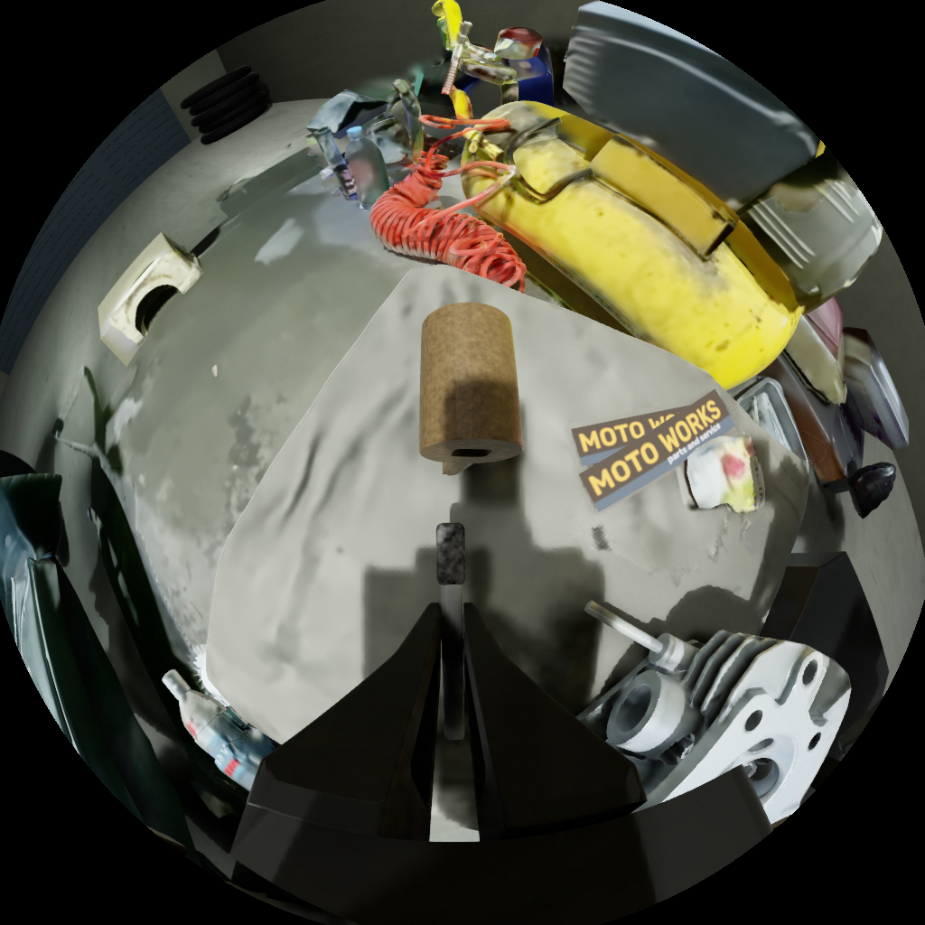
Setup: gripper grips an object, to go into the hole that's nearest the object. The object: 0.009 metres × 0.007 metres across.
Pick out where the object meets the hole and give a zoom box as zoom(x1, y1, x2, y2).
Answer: zoom(370, 390, 620, 640)
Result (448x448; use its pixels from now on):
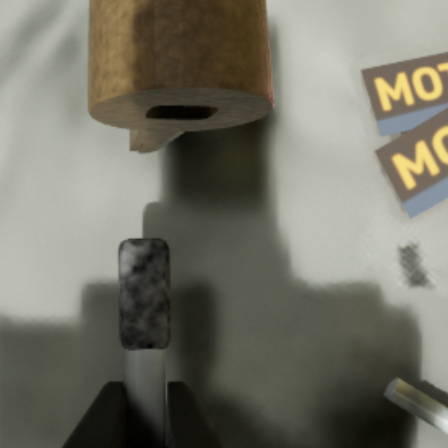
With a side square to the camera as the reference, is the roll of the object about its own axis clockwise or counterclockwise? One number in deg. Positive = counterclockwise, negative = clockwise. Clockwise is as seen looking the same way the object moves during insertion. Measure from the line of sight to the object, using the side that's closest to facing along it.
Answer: -5
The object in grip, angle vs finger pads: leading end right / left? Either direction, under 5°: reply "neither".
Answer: neither
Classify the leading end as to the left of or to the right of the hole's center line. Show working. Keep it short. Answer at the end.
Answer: Leading end at [143, 238], hole at [181, 112]
Gap along the axis ≈ 21.8 mm
Pushed straight in, it lands at [140, 119]
Its miss has a component of 40.6 px left
Scale that way ≈ 5.54 px/mm
Offset = 40.6 / 5.54 = 7.3 mm
Final answer: left
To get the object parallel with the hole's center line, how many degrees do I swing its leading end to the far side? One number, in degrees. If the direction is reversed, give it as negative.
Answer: 1
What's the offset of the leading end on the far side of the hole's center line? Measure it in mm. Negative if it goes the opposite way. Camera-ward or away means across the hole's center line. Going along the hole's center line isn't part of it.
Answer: 4.2
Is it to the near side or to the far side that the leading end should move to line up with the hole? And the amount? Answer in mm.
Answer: near side, 4.2 mm
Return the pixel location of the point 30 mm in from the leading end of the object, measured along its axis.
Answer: [145, 402]
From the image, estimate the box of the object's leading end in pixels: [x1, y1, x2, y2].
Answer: [118, 237, 169, 238]
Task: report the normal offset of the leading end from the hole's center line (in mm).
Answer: 8.4 mm
